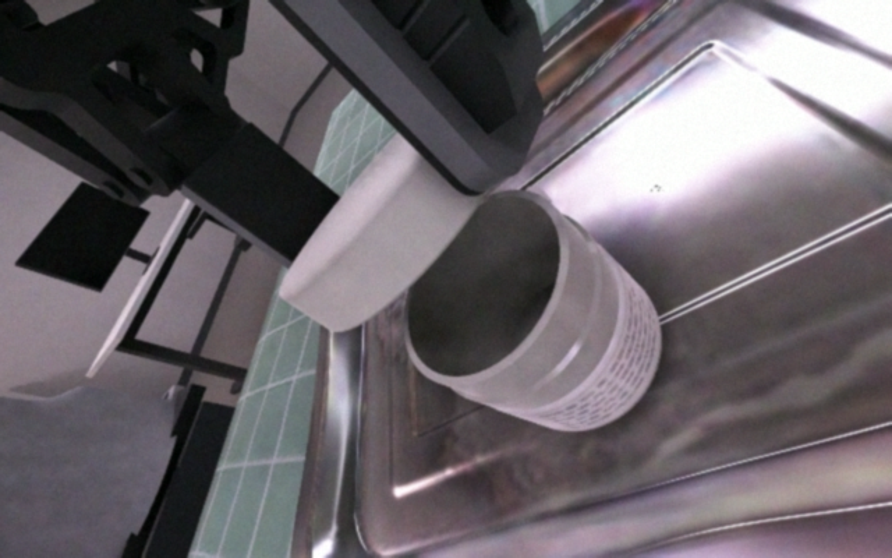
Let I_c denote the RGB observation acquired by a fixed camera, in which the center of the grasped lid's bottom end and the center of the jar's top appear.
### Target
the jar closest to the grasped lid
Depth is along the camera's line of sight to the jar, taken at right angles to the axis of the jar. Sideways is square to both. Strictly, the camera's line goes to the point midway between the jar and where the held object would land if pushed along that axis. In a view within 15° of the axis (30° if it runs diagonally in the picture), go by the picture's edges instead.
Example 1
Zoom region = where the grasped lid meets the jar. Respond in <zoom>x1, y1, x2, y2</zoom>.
<zoom>240, 30, 720, 510</zoom>
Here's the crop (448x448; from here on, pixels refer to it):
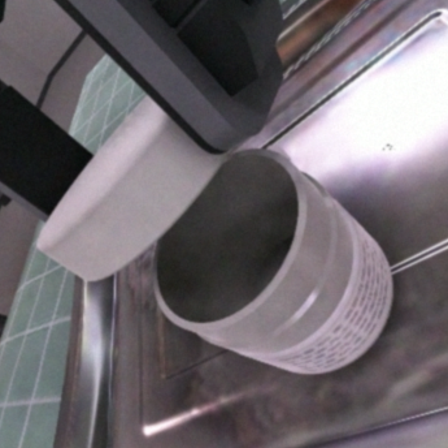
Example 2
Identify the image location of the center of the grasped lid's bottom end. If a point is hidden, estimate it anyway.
[157, 179]
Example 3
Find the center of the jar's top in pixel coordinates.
[216, 233]
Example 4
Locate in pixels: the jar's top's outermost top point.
[271, 149]
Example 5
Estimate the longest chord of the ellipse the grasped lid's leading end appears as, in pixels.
252
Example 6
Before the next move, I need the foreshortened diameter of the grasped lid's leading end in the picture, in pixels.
65
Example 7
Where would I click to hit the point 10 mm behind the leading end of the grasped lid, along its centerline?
[122, 148]
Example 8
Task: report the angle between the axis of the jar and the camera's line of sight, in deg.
50.2
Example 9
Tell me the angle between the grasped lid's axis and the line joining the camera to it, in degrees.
76.0
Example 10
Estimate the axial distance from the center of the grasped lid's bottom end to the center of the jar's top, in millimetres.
17.0
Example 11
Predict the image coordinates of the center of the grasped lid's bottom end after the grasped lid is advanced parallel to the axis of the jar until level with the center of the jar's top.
[208, 213]
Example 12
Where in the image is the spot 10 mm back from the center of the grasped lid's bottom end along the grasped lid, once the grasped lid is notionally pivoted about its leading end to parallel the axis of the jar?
[121, 154]
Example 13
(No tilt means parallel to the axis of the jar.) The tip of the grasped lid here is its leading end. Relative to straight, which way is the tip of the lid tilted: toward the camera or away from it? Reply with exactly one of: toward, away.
toward
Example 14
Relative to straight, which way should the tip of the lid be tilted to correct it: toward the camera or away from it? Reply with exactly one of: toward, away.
away
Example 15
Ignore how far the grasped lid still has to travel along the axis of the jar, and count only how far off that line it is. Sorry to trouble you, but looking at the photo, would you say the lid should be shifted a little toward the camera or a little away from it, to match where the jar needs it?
toward
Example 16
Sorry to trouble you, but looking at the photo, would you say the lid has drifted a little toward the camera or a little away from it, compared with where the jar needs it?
away
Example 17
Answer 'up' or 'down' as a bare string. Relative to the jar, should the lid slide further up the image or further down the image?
down
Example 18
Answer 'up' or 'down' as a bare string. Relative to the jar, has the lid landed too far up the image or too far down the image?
up
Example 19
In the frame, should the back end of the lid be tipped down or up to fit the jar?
down
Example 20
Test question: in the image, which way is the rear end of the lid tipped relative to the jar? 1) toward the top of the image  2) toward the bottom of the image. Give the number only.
1
